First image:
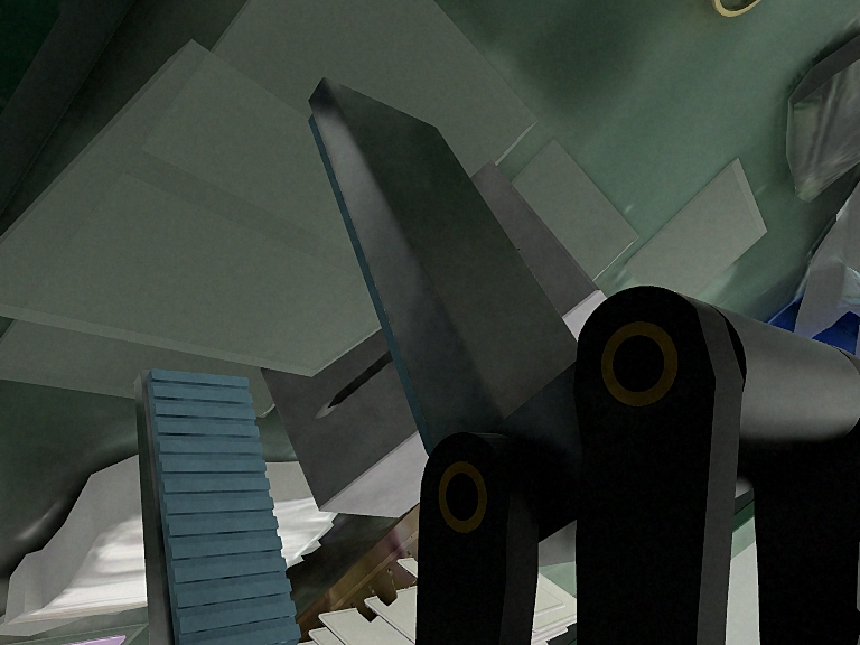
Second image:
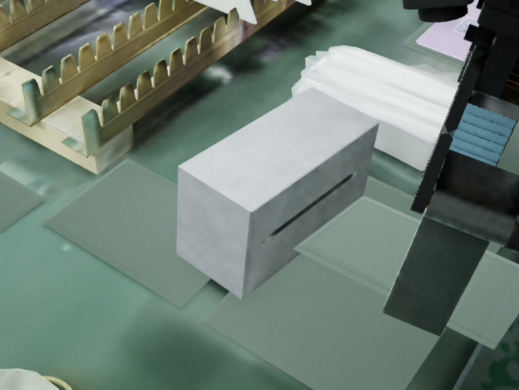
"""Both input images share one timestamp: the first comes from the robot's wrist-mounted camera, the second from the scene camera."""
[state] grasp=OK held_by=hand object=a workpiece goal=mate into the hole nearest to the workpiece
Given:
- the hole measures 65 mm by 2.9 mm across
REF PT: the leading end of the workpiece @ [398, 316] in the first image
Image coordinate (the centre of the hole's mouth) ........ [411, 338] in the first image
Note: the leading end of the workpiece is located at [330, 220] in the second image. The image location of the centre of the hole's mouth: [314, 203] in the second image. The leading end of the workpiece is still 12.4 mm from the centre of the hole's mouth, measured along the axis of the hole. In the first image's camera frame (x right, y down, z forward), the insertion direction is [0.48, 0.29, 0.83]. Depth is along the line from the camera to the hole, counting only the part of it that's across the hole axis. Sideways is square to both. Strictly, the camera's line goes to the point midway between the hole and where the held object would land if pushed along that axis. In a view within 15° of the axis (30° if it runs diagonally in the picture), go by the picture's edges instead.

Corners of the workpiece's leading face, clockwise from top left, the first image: [314, 373], [492, 248], [493, 251], [315, 376]
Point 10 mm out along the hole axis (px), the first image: [392, 328]
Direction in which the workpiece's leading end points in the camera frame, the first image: [0.52, 0.20, 0.83]
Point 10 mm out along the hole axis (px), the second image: [331, 213]
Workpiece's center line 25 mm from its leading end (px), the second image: [378, 242]
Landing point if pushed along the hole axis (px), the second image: [309, 207]
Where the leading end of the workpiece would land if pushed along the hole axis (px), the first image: [421, 329]
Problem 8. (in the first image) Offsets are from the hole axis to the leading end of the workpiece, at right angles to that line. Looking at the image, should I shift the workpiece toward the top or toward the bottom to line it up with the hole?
Shift it toward the bottom of the image.
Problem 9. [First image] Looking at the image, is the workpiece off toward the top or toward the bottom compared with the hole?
It's off toward the top of the image.
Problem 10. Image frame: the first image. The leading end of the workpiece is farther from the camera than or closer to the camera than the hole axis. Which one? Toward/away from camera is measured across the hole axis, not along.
Closer
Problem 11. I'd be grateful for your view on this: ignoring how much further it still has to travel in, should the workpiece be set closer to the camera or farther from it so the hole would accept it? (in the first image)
farther
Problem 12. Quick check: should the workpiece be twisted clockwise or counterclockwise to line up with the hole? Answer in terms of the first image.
counterclockwise
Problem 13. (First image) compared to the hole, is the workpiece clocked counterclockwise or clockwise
clockwise
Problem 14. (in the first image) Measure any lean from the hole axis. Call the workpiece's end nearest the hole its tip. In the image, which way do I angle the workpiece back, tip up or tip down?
Tip down
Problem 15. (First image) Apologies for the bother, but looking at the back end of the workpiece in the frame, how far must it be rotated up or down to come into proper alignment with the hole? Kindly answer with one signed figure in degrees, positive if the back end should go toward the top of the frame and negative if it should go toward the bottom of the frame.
+5°
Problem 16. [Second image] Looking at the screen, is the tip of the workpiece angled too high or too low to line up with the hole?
Too low
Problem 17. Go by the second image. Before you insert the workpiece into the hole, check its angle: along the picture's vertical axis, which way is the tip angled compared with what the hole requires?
Down
